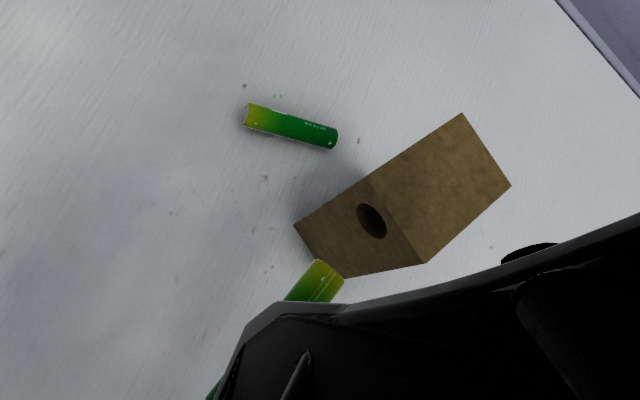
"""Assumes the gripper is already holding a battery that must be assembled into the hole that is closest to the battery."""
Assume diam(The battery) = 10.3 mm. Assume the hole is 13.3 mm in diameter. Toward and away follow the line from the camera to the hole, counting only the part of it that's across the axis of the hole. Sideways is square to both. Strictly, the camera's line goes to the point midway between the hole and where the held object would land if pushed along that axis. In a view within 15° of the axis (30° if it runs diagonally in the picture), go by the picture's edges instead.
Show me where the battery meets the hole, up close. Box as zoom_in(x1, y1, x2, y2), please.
zoom_in(250, 120, 480, 350)
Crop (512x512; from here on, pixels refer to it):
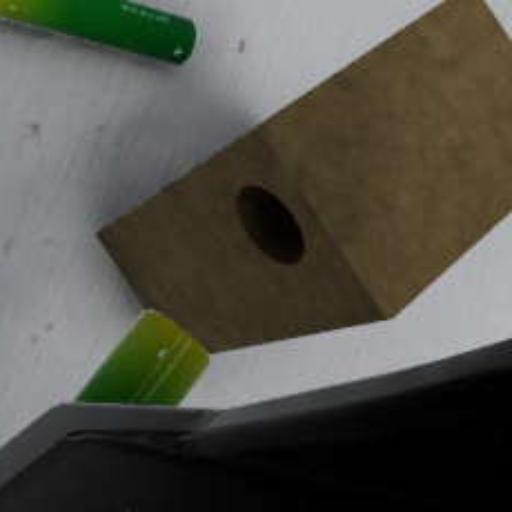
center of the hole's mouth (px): x=269, y=225
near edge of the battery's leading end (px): x=188, y=330
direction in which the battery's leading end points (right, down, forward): [0.61, -0.73, 0.30]
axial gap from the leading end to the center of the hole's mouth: 25 mm
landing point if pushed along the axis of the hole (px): x=316, y=226
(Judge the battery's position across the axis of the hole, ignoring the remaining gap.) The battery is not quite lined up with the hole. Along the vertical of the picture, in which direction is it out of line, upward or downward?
Downward
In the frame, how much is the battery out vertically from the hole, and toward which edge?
4 mm, toward the bottom edge
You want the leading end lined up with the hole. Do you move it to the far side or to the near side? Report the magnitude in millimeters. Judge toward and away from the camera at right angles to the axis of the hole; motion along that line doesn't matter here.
9 mm to the far side
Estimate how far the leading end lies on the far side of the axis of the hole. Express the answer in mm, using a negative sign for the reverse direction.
-9
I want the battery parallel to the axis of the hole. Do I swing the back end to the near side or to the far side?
near side
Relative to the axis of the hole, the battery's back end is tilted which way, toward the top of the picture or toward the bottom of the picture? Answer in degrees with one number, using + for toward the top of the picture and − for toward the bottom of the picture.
-14
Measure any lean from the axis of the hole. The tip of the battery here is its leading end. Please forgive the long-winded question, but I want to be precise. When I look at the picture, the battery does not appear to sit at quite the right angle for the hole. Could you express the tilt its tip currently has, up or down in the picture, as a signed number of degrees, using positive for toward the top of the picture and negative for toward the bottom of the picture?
+14°
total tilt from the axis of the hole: 18°
